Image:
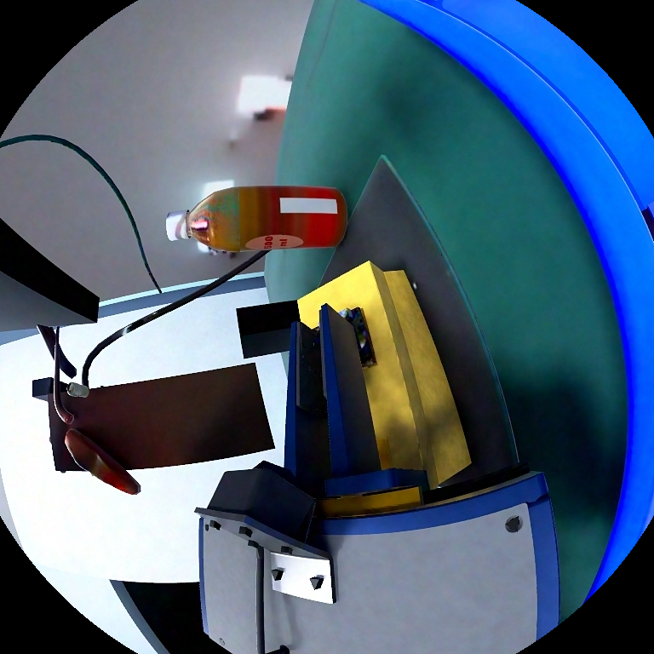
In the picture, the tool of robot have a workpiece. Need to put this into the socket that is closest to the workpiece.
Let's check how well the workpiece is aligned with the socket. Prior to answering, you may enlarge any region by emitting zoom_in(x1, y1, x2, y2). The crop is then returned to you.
zoom_in(280, 270, 400, 390)
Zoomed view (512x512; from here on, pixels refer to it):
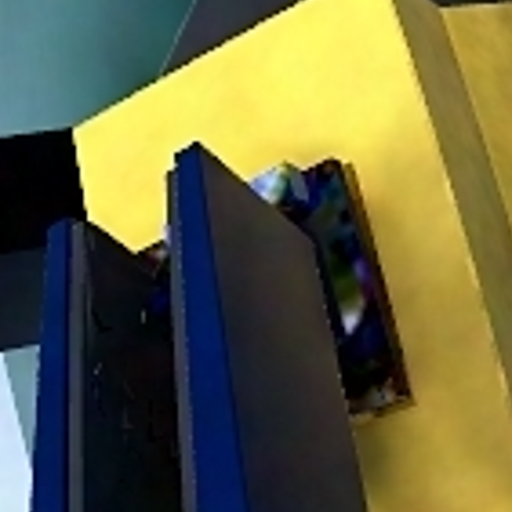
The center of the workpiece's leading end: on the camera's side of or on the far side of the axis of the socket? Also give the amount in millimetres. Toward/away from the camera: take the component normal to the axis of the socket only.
0 mm
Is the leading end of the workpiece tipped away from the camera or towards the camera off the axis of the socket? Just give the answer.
away
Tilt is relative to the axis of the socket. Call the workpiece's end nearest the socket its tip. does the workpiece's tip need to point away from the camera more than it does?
no
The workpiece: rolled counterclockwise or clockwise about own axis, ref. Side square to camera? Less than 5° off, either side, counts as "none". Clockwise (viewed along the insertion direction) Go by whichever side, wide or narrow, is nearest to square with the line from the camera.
counterclockwise
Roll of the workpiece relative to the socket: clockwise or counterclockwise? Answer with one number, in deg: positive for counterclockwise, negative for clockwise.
2
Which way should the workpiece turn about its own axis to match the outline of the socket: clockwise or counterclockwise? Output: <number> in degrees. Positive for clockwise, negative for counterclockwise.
2
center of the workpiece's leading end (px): (269, 321)
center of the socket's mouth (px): (277, 320)
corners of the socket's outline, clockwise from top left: (159, 247), (352, 158), (416, 405), (205, 473)
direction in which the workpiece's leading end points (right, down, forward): [0.55, 0.17, 0.82]
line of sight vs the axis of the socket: 33°
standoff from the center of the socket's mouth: 2 mm
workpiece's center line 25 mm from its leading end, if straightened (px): (167, 302)
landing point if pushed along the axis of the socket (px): (275, 322)
